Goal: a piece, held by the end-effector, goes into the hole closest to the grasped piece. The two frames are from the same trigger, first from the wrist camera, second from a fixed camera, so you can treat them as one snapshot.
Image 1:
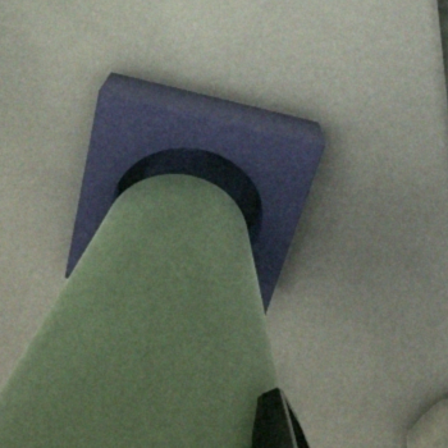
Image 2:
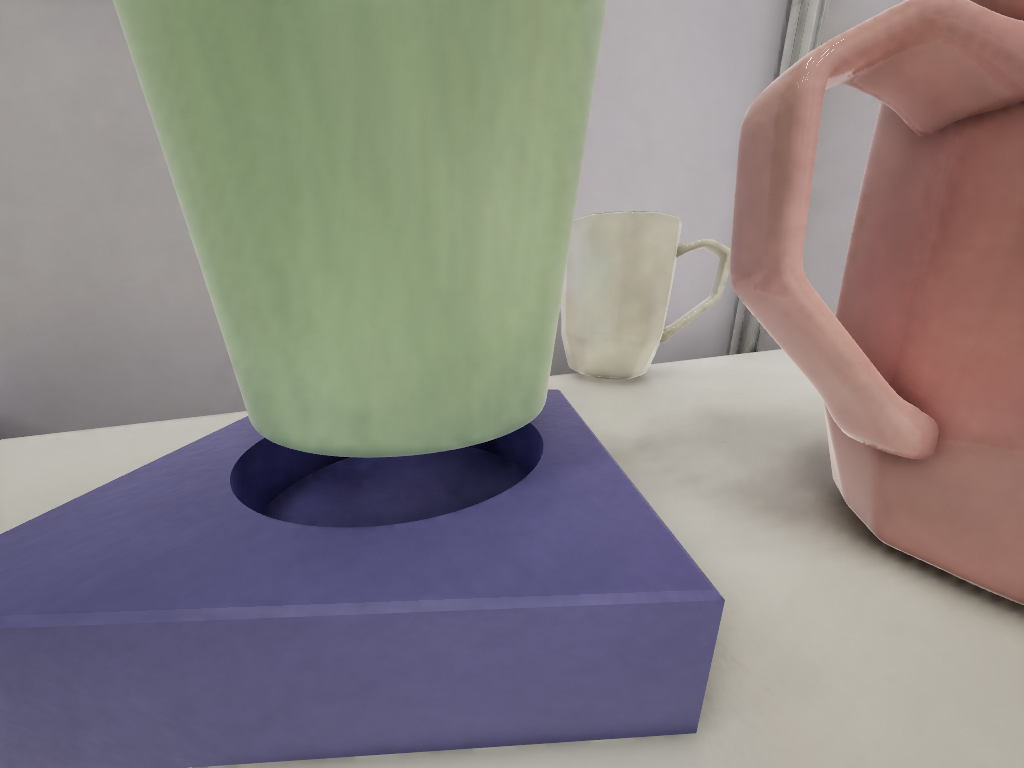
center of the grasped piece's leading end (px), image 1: (177, 233)
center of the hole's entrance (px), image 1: (186, 215)
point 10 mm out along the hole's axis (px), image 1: (184, 229)
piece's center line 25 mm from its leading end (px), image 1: (170, 272)
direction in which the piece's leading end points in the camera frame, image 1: [0.01, -0.35, 0.94]
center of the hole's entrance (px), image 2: (406, 438)
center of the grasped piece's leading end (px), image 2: (414, 403)
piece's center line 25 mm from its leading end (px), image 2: (409, 293)
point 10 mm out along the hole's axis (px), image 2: (404, 399)
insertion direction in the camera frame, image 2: [-0.02, 0.97, 0.24]
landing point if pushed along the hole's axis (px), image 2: (416, 442)
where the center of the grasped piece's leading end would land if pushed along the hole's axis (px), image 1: (179, 219)
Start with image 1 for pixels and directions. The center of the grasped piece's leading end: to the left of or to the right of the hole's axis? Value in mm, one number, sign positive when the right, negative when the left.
-3.0
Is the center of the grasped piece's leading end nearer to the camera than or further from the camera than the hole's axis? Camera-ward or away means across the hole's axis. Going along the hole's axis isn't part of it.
further
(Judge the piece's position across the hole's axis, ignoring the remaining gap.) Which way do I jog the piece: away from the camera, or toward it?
toward
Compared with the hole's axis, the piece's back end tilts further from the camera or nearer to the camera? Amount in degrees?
0 degrees
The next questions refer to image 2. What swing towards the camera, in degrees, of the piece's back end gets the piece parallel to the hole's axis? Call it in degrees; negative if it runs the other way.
0
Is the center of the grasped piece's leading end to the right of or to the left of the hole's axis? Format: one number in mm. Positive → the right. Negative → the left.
2.3
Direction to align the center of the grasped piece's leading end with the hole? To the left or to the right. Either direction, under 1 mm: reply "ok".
left
